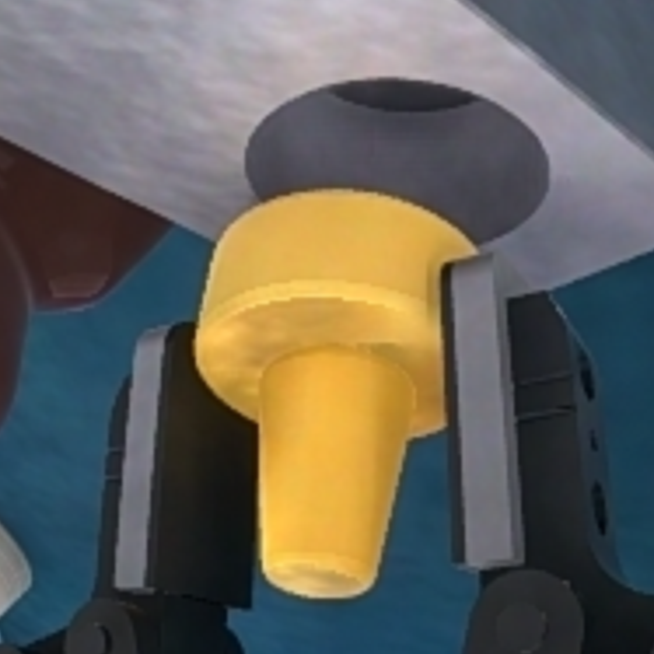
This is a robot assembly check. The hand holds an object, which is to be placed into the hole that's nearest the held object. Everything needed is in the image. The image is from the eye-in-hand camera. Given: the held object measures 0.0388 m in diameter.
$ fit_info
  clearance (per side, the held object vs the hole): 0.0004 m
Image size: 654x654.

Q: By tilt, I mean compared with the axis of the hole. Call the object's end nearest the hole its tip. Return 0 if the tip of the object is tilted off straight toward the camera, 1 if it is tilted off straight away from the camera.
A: 1

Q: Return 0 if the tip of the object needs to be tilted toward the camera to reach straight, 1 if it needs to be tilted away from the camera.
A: 0

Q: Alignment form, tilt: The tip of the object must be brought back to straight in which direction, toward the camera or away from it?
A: The tip must be brought back 8° toward the camera.

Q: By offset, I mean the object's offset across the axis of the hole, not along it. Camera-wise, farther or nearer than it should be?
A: Farther

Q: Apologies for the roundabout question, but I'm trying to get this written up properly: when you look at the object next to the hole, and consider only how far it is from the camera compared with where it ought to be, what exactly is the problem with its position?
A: It's too far from the camera

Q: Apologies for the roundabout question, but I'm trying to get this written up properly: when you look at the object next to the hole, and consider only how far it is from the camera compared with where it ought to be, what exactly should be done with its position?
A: Move it closer to the camera

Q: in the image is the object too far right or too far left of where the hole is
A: too far left

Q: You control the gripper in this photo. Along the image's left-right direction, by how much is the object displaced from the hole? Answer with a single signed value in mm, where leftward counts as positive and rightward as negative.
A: +5 mm
